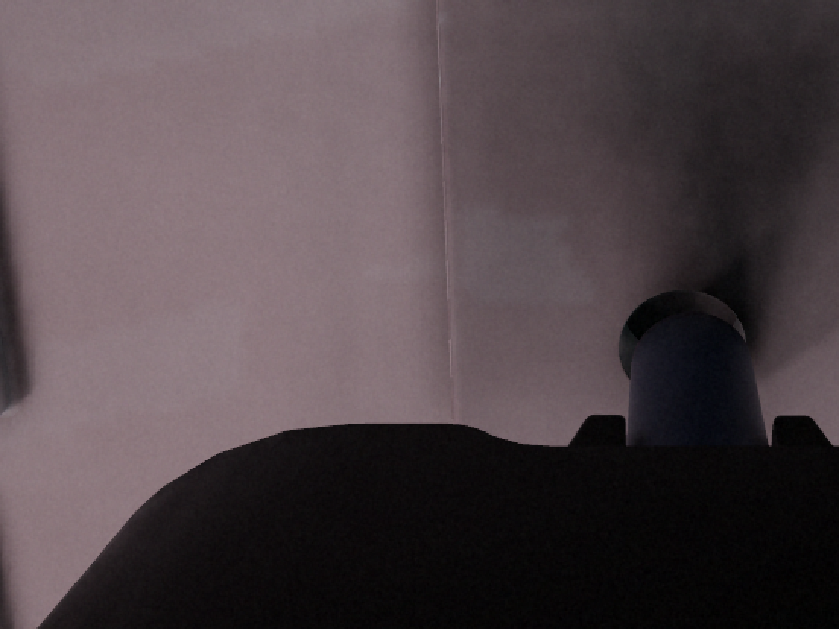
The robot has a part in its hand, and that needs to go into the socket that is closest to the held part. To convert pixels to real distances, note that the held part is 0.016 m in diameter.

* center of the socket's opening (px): [682, 348]
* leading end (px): [691, 369]
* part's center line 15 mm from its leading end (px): [694, 409]
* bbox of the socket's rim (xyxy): [619, 290, 745, 403]
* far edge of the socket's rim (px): [685, 403]
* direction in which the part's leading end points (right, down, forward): [-0.05, -0.18, 0.98]
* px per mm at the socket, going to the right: 7.5
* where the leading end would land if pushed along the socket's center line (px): [691, 358]
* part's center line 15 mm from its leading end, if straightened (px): [695, 428]
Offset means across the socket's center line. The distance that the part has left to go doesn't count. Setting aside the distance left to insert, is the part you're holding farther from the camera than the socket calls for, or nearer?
Farther
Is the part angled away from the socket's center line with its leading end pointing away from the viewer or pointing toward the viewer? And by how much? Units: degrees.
9.7 degrees away
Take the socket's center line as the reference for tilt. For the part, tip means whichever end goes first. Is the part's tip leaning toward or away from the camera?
It's leaning away from the camera.
